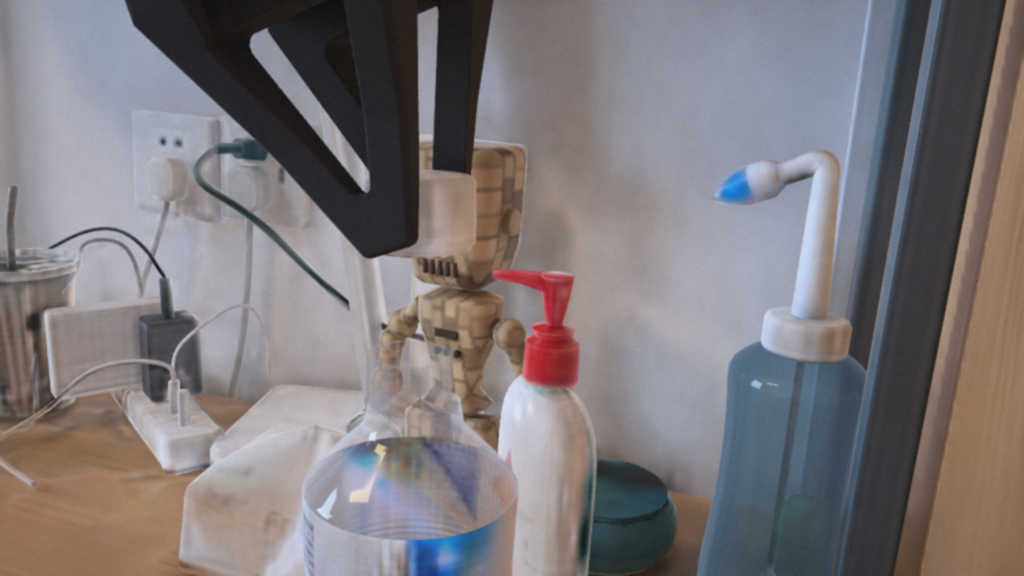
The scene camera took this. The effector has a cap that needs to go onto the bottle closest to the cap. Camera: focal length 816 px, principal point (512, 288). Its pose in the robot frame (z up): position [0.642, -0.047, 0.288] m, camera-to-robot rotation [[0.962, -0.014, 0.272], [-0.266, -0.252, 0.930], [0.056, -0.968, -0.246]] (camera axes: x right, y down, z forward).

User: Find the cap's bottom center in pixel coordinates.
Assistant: (418, 248)
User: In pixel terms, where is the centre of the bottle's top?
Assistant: (410, 353)
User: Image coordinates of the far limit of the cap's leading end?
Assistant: (419, 239)
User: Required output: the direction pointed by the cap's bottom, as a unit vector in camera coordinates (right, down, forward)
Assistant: [-0.04, 0.97, 0.23]
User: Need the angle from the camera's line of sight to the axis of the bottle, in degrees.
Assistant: 71°
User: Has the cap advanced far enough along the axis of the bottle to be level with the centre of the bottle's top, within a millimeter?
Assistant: no
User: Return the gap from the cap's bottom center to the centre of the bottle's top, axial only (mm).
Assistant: 29 mm
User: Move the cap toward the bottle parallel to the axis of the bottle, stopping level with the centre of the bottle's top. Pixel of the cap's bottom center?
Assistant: (416, 353)
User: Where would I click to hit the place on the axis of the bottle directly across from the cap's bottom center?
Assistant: (413, 249)
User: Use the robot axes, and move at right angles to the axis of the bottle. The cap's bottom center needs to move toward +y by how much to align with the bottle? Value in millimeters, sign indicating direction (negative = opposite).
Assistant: -1
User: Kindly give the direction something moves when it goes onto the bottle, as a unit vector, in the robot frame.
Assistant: [0.00, 0.00, -1.00]
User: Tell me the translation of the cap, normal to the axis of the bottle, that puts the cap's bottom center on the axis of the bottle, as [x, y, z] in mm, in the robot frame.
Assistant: [-1.5, -0.6, 0.0]
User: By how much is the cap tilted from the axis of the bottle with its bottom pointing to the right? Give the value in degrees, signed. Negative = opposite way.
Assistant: 1
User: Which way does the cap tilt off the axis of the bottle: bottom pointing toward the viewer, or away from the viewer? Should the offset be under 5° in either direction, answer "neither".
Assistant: neither
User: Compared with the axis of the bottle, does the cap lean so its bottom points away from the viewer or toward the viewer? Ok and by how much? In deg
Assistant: toward, 1°
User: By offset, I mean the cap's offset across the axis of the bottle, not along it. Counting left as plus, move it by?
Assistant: 1 mm
